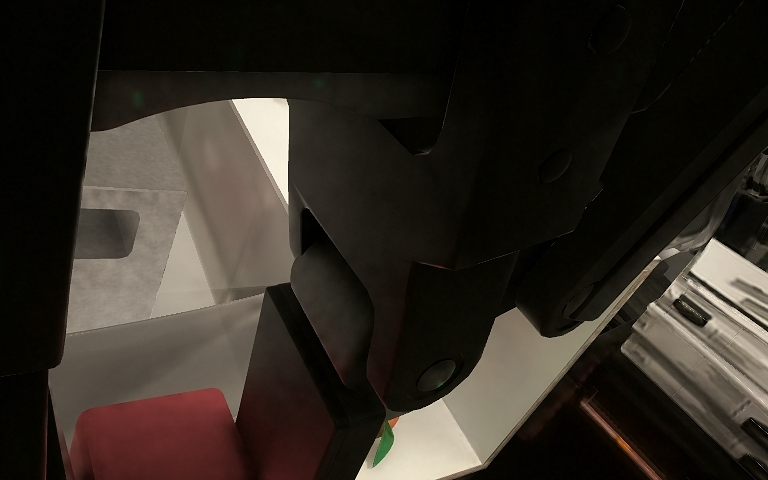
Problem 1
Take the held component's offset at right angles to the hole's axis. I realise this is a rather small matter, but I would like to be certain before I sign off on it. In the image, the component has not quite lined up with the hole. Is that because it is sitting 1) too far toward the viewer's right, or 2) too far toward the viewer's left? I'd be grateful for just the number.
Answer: 1
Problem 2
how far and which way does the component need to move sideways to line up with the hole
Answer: 4.1 mm left
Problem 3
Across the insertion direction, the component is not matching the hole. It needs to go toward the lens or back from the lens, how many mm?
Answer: Back from the lens, 5.1 mm.
